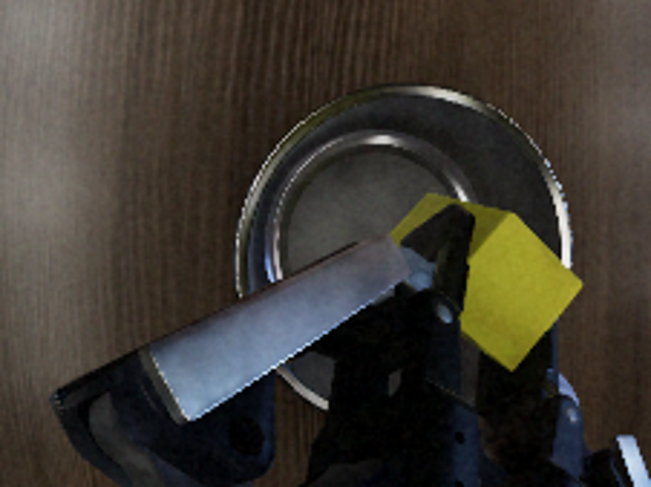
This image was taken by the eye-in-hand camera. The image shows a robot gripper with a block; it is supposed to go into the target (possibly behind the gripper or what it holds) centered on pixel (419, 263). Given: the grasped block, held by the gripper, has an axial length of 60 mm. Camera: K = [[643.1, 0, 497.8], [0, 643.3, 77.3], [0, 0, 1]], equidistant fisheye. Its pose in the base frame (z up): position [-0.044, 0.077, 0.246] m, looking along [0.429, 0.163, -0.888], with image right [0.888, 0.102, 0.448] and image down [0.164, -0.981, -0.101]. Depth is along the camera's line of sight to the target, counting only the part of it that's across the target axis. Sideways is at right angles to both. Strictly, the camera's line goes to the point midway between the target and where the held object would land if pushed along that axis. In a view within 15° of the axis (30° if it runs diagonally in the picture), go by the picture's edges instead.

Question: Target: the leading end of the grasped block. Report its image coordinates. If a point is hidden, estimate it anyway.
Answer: [429, 253]

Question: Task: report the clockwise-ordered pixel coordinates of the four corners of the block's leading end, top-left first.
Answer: [428, 190], [487, 249], [430, 314], [367, 256]

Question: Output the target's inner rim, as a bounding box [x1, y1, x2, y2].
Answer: [243, 90, 567, 422]

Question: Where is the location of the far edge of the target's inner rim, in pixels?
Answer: [553, 320]

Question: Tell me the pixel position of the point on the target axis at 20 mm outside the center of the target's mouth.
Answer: [442, 274]

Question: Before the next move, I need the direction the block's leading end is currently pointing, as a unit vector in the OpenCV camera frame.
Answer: [-0.44, 0.09, 0.89]

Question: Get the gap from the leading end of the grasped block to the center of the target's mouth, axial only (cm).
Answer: 0.18 cm

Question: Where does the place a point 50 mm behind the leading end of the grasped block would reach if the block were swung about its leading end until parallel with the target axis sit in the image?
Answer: [499, 282]

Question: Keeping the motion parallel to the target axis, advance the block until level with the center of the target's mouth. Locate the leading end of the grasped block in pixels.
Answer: [427, 252]

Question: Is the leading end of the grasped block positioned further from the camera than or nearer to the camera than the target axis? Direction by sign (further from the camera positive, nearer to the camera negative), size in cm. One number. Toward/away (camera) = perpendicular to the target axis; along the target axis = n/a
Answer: 0.10

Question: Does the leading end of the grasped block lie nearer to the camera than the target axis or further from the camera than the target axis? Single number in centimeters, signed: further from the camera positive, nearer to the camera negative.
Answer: 0.10

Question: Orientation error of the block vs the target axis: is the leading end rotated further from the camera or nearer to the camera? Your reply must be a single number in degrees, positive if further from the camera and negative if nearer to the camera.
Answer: 0

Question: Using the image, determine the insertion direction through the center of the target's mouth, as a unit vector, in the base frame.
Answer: [0.00, 0.00, -1.00]

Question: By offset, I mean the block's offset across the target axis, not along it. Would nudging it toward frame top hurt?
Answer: Yes

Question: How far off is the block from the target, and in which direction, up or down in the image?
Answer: 4.4 mm up

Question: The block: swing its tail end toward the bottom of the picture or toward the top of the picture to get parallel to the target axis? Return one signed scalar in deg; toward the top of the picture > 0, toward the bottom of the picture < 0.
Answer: 1

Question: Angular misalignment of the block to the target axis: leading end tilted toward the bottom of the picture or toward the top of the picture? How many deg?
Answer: Up, 1°

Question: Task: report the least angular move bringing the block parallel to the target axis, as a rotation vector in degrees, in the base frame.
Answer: [-1, 0, 0]

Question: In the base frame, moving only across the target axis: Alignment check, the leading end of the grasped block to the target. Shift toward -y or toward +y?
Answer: -y

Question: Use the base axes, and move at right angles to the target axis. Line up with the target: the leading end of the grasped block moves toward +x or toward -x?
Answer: -x

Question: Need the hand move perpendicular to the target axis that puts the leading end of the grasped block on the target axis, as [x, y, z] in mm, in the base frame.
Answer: [-2.4, -3.8, 0.0]
